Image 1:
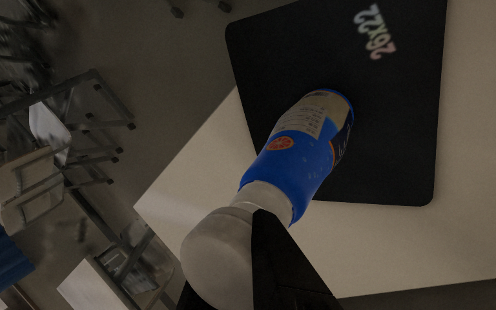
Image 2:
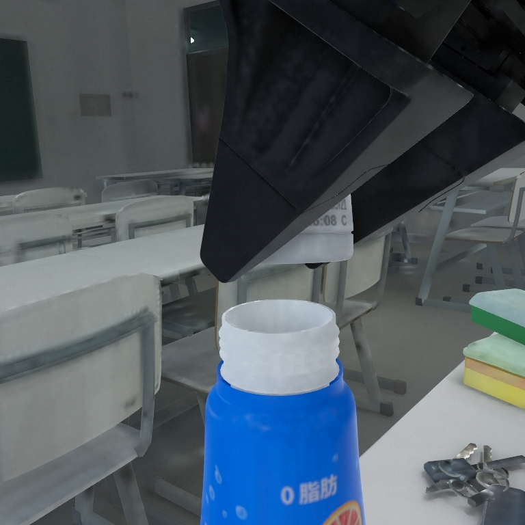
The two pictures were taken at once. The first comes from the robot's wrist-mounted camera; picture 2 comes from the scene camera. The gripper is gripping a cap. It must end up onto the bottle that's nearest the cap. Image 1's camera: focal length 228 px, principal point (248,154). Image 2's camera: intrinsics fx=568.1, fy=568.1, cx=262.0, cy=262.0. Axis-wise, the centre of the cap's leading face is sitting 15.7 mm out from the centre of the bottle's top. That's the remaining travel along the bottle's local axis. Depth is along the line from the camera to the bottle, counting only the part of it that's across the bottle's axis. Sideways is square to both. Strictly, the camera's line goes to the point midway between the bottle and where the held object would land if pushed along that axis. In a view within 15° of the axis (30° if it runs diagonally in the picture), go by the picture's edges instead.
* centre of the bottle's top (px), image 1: (252,225)
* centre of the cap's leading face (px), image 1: (239,244)
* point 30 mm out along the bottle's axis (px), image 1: (221,271)
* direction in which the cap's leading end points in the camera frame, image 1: [0.42, -0.28, 0.86]
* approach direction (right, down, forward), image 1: [0.45, -0.42, 0.79]
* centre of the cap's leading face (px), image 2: (280,259)
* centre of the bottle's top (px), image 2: (278,315)
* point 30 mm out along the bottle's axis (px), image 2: (276,211)
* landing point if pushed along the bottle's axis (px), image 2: (281,312)
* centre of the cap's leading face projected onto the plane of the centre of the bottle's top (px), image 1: (254,222)
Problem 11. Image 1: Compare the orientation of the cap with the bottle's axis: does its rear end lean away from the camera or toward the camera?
toward
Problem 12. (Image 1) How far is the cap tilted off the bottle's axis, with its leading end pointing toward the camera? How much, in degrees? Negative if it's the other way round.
-9
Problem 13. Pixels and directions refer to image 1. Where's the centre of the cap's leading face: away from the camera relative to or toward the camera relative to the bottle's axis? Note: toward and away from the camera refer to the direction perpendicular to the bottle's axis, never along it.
toward
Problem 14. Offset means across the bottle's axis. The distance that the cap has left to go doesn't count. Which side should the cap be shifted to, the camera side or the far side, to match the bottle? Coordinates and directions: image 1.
The far side, 3 mm.
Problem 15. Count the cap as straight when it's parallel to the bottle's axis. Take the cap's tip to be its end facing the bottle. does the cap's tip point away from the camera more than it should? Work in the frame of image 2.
no
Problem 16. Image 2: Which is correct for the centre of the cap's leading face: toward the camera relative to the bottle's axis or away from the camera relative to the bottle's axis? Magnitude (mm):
away, 2 mm
